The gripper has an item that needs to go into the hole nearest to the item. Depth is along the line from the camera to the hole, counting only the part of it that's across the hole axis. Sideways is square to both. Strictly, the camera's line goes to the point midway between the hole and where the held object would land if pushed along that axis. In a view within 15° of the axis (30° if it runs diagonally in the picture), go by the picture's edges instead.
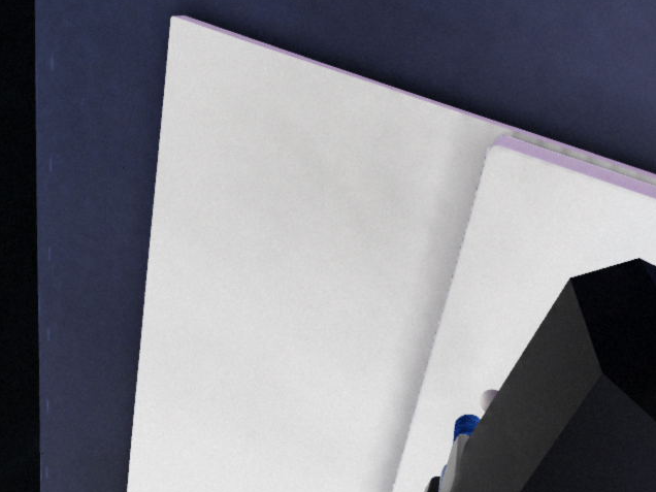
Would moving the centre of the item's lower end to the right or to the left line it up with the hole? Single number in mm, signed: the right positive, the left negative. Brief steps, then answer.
Leading end at (468, 424), hole at (493, 403)
Gap along the axis ≈ 13.9 mm
Pushed straight in, it lands at (481, 399)
Its miss has a component of 13.2 px to the left
Scale that way ≈ 3.34 px/mm
Offset = 13.2 / 3.34 = 4.0 mm
Answer: +4.0
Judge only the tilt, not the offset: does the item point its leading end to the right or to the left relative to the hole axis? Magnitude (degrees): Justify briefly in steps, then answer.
Leading end at (468, 424)
10 mm back along its center line: (466, 448)
If it were straight, that would be at (458, 445)
The difference has a component of 8.8 px to the right
At about 3.73 px/mm, that's 8.8 / 3.73 = 2.4 mm
Its rear end leans asin(2.4 / 10) = 14° that way, so its leading end points to the left
Answer: 14° left
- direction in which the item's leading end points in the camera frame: [0.06, -0.37, 0.93]
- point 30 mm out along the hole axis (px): (466, 464)
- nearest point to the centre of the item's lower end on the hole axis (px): (482, 429)
